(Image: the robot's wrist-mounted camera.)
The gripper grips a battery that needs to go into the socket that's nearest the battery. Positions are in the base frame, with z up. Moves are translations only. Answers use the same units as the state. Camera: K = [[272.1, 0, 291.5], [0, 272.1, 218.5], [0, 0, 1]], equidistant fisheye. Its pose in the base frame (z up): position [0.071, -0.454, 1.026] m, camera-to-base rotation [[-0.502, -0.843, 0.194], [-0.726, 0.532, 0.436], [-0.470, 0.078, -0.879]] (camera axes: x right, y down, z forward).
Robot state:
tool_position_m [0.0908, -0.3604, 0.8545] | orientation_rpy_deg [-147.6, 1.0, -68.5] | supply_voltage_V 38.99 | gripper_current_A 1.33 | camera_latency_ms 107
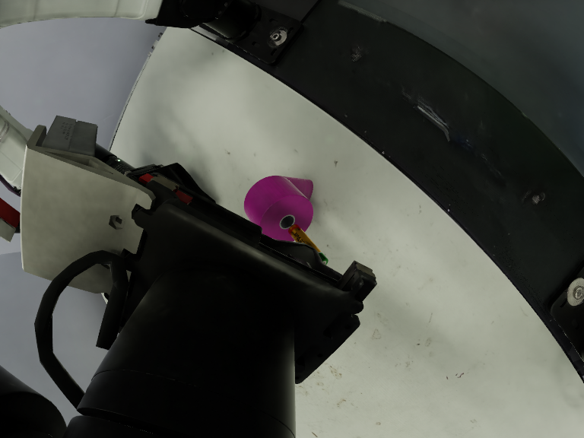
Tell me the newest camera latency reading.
107 ms
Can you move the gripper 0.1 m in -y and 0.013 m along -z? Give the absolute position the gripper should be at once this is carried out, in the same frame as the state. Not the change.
[0.0908, -0.4604, 0.8415]
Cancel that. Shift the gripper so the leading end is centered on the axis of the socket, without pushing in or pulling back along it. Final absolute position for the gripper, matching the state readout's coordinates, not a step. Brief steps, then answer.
Now at [0.0908, -0.3604, 0.8545]
Move by [-0.0001, 0.0003, 0.0001]
x: 0.0908 - 0.0001 = 0.0907
y: -0.3604 + 0.0003 = -0.3601
z: 0.8545 + 0.0001 = 0.8546
So: [0.0907, -0.3601, 0.8546]
